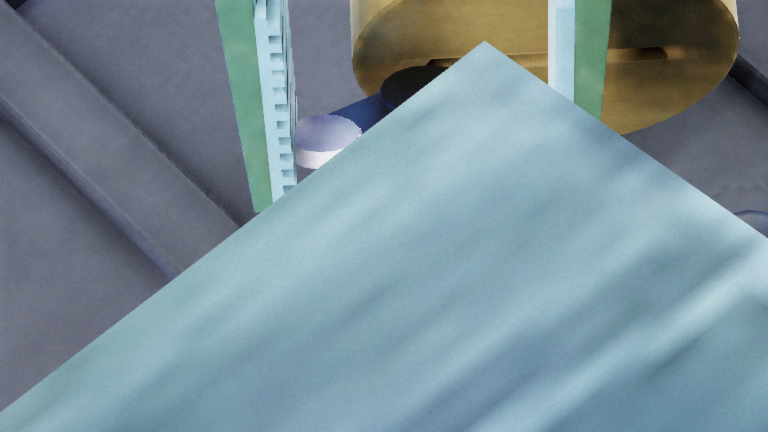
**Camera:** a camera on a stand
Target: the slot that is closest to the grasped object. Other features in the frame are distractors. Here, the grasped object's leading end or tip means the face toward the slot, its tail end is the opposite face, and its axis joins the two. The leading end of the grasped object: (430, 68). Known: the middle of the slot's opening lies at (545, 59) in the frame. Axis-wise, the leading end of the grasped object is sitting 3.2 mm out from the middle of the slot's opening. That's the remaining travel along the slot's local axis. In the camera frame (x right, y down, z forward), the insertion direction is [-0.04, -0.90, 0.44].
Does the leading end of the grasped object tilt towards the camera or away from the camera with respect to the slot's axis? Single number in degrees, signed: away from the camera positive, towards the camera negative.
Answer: +29

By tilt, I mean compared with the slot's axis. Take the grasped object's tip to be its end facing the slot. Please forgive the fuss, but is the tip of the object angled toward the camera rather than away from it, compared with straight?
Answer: No

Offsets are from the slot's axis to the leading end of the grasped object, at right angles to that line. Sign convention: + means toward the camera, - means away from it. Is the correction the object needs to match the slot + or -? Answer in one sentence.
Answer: The correction is -.

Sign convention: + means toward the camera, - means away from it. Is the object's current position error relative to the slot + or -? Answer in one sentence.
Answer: The error is +.

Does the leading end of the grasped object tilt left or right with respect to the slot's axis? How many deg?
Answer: Right, 5 deg

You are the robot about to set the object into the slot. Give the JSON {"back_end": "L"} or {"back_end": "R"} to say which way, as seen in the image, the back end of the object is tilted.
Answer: {"back_end": "L"}
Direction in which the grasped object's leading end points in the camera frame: [0.08, -0.57, 0.82]
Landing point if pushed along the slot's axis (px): (429, 53)
